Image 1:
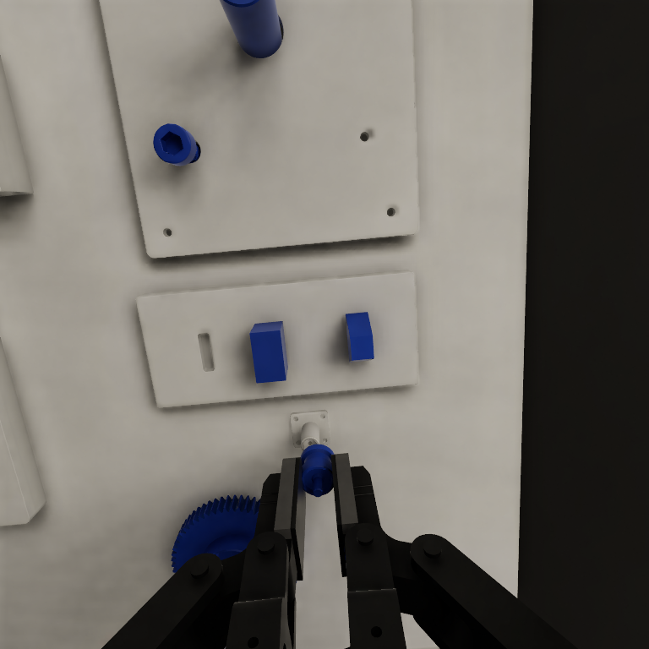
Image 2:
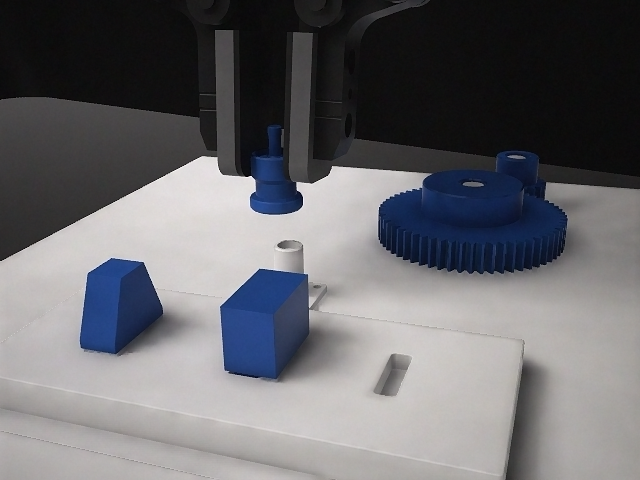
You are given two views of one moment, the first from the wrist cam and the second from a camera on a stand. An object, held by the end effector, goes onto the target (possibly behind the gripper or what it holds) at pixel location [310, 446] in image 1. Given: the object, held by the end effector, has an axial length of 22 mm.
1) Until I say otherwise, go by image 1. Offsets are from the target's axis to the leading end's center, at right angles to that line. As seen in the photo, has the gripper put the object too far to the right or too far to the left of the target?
It has put it too far to the right.
